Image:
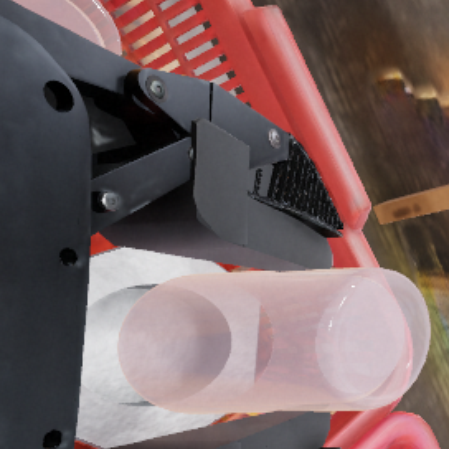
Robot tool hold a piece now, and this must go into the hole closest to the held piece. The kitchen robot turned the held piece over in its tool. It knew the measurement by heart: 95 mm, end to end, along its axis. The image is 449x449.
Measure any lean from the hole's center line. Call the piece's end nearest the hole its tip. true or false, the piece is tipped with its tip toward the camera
true

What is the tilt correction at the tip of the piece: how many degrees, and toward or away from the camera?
10.1° away from the camera

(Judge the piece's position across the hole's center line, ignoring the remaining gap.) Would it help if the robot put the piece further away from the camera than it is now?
Yes

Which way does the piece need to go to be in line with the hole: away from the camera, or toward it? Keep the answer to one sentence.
It needs to go away from the camera.
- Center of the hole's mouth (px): [158, 344]
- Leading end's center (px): [206, 342]
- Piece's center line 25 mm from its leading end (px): [247, 341]
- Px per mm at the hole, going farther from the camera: 2.4
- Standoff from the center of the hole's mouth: 58 mm
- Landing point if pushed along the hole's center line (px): [150, 343]
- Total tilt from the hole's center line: 10.1 degrees
